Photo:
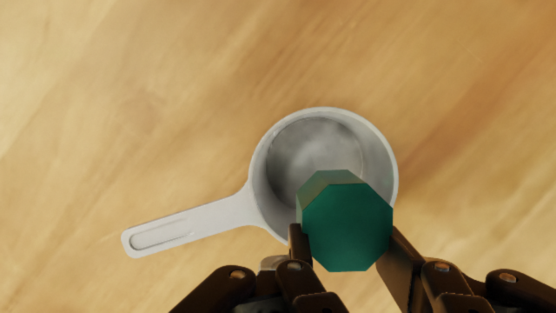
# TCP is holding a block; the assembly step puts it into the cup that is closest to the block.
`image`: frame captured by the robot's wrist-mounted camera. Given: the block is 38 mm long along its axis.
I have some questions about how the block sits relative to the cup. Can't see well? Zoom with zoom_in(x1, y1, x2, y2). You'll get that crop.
zoom_in(190, 53, 450, 313)
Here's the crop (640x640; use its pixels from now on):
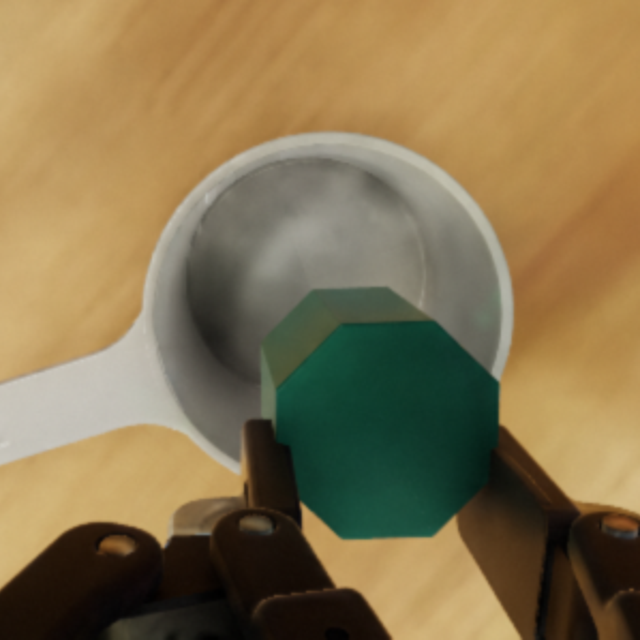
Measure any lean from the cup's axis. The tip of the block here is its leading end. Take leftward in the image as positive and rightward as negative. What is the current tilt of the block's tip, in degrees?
2°
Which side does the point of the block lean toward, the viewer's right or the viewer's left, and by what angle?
The viewer's left, 2°
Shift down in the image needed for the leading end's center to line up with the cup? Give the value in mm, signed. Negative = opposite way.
-7.4
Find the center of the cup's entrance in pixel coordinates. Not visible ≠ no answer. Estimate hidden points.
[326, 319]
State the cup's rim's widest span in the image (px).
348 px
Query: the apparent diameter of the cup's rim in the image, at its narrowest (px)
338 px
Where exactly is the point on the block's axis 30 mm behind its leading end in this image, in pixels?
[378, 417]
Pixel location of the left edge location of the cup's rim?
[153, 318]
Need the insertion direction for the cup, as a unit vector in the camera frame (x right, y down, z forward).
[0.02, -0.13, 0.99]
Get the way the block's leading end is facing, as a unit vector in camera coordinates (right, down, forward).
[-0.02, -0.11, 0.99]
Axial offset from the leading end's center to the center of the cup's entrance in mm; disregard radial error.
Hard to tell from nearly end-on: roughly 8 to 30 mm. A look from the side would settle it.
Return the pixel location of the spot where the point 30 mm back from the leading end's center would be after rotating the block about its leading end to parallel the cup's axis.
[371, 420]
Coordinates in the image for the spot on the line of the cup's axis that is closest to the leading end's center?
[337, 340]
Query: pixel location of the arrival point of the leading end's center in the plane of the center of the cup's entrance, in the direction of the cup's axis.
[338, 350]
